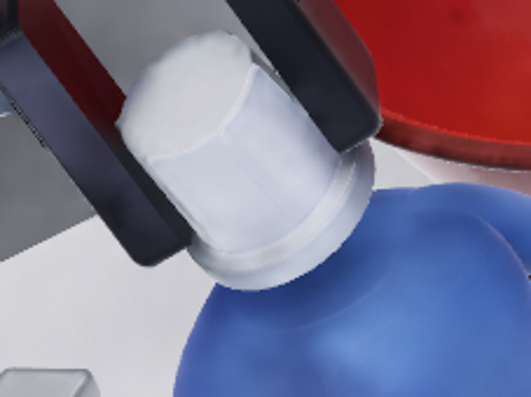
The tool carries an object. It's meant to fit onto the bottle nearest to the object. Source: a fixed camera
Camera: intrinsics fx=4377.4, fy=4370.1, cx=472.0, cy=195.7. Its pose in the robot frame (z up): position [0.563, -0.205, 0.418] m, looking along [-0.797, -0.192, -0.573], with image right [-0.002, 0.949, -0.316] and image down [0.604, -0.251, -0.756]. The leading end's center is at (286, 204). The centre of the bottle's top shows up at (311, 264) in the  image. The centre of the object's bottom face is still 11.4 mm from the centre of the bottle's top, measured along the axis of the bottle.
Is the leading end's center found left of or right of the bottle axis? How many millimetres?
0.3 mm right
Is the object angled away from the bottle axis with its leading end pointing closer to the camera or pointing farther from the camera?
Farther
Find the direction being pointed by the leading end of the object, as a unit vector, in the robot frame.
[-0.19, 0.19, -0.96]
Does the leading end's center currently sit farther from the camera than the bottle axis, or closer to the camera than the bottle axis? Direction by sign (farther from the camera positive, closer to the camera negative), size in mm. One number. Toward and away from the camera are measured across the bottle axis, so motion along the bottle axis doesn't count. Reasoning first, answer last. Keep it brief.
Leading end at (286, 204), bottle at (311, 264)
Gap along the axis ≈ 11.4 mm
Pushed straight on, it lands at (317, 273)
Its miss has a component of 10.7 px closer to the camera
Scale that way ≈ 4.56 px/mm
Offset = 10.7 / 4.56 = 2.3 mm
Answer: -2.3
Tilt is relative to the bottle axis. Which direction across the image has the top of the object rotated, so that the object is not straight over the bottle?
Left
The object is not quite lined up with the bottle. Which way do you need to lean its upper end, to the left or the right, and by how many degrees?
To the right, 14°
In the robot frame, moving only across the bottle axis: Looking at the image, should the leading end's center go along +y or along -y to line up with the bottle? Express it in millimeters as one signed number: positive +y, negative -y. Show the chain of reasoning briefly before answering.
Move right ≈ -0.3 mm, along [-0.28, 0.96, 0.00]
Move farther from the camera ≈ 2.3 mm, along [-0.96, -0.28, 0.00]
y: -0.3 × 0.96 + 2.3 × -0.28 = -0.9 mm
Answer: -0.9
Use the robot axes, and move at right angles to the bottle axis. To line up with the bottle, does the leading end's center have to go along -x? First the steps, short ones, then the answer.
Move right ≈ -0.3 mm, along [-0.28, 0.96, 0.00]
Move farther from the camera ≈ 2.3 mm, along [-0.96, -0.28, 0.00]
x: -0.3 × -0.28 + 2.3 × -0.96 = -2.1 mm
Answer: Yes
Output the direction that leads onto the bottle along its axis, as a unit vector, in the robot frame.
[0.00, 0.00, -1.00]
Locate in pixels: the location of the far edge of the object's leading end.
(255, 144)
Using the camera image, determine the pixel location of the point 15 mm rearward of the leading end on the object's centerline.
(223, 135)
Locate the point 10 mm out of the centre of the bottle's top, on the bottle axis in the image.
(284, 204)
